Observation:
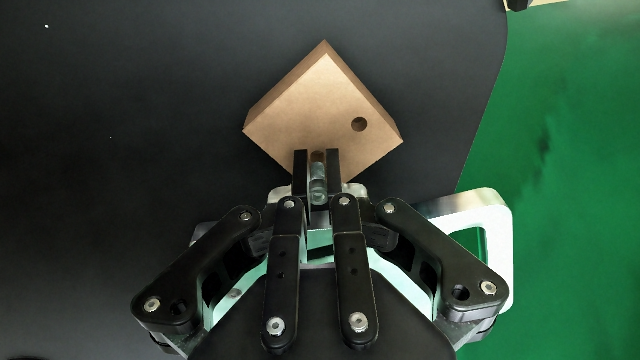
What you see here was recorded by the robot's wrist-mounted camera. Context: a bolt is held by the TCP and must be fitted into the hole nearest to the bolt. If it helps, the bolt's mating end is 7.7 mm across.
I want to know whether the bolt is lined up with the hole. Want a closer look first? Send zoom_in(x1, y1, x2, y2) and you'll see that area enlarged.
zoom_in(250, 120, 350, 220)
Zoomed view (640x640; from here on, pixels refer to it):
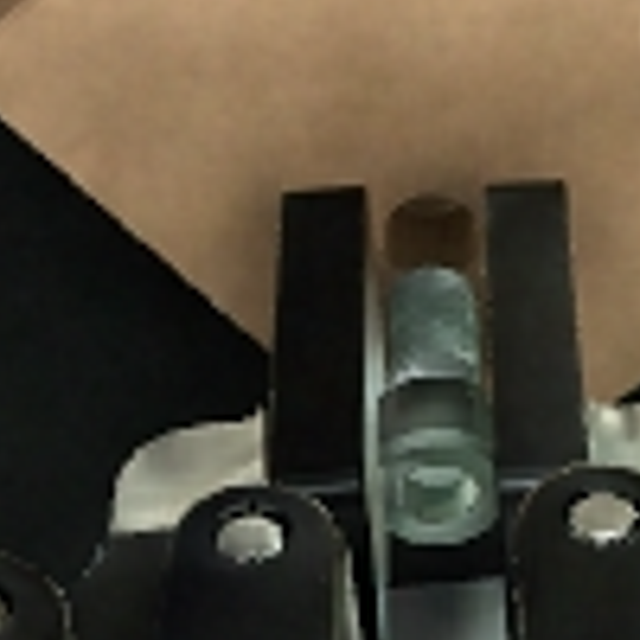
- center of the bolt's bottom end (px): [431, 301]
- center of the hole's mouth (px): [431, 238]
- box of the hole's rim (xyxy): [381, 194, 481, 280]
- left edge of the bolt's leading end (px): [387, 302]
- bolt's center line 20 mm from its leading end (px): [436, 454]
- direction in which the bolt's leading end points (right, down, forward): [-0.02, -0.65, 0.76]
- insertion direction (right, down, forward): [-0.02, -0.56, 0.83]
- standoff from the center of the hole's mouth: 2.6 mm
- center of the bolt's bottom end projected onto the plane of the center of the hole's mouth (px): [431, 285]
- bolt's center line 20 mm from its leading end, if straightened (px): [435, 433]
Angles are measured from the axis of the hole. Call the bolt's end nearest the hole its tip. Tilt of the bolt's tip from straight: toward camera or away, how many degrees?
Toward, 6°
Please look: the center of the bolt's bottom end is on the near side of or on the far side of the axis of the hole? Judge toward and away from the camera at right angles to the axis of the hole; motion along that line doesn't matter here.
far side
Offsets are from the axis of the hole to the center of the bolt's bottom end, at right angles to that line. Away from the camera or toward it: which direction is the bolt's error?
Away from the camera.
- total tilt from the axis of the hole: 6°
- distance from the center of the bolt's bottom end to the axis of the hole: 4.9 mm
